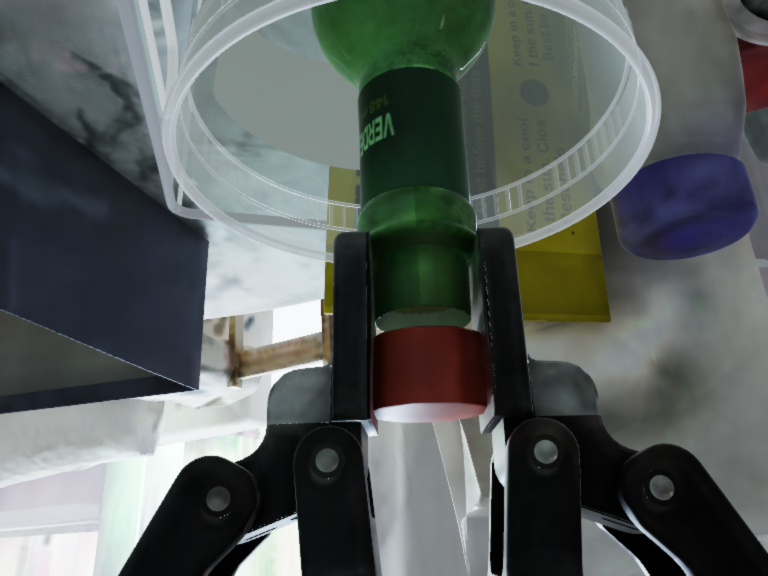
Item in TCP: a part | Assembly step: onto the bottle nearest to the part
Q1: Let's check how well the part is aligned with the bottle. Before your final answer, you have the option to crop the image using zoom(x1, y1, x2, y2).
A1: zoom(330, 260, 500, 430)
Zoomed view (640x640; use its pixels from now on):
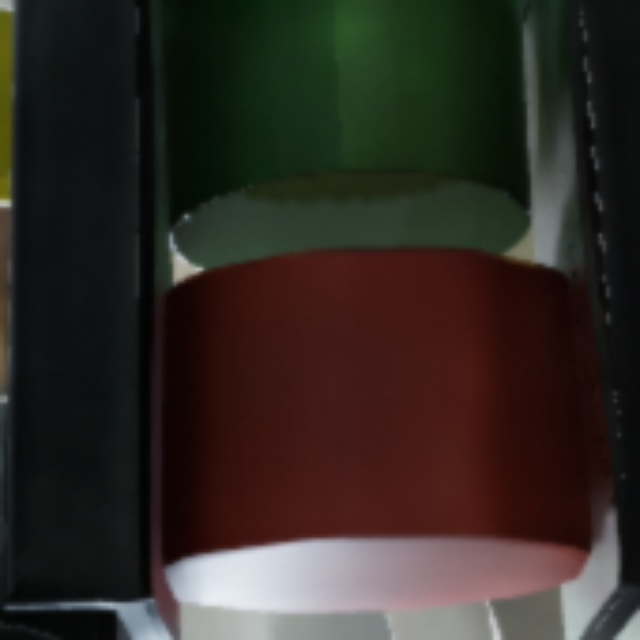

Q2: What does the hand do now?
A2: Move the part 4 mm away from the camera. Then slide it straight on.

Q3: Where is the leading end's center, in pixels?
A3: x=360, y=307

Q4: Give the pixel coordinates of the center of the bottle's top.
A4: x=349, y=235

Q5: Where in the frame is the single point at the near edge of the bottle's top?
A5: x=345, y=170

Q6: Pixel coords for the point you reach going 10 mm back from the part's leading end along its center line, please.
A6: x=370, y=494

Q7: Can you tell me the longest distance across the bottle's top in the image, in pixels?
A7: 364

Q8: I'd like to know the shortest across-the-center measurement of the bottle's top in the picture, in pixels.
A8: 120

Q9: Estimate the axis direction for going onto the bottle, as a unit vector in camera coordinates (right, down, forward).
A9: [-0.03, -0.93, 0.38]

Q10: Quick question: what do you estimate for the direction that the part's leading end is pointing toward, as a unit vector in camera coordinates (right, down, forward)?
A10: [-0.03, -0.94, 0.35]

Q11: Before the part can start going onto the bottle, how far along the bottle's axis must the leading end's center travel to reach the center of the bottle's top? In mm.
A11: 5 mm

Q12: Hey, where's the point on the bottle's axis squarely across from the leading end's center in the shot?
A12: x=354, y=329

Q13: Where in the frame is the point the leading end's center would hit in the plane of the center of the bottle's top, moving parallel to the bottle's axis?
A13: x=355, y=212
